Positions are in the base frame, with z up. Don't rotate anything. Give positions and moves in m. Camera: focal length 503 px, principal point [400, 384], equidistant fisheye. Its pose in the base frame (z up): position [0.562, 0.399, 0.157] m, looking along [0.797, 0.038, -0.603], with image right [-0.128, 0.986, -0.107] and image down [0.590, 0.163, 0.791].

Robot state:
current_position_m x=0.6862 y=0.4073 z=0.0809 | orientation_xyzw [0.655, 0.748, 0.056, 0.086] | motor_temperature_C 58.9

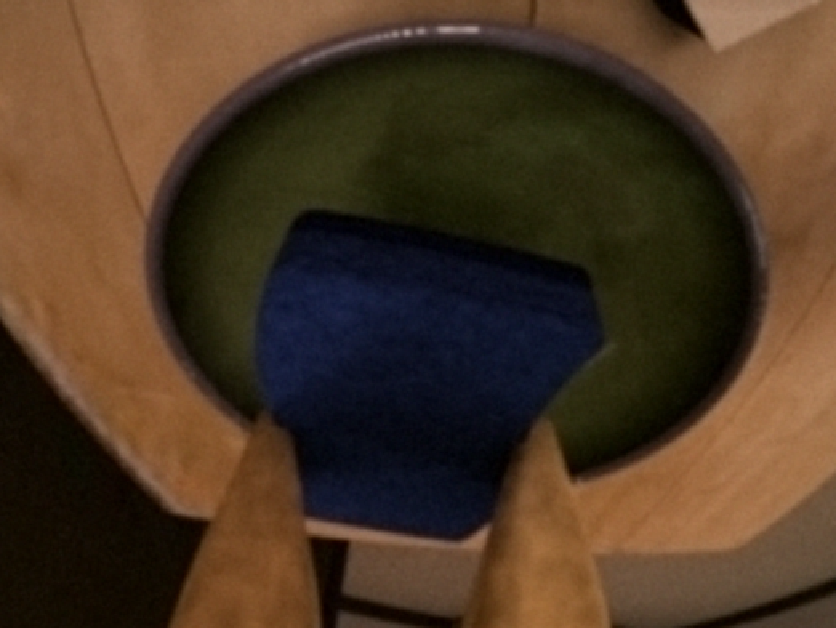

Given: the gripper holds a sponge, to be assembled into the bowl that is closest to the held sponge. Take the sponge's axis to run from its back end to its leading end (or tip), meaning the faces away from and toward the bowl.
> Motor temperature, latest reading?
58.9 C
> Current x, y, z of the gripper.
x=0.6862 y=0.4073 z=0.0809
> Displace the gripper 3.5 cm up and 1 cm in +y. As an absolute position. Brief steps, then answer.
Now at x=0.6862 y=0.4073 z=0.0809
Move by x=0.0000 y=0.0100 z=0.0350
x: 0.6862 + 0.0000 = 0.6862
y: 0.4073 + 0.0100 = 0.4173
z: 0.0809 + 0.0350 = 0.1159
Final answer: x=0.6862 y=0.4173 z=0.1159
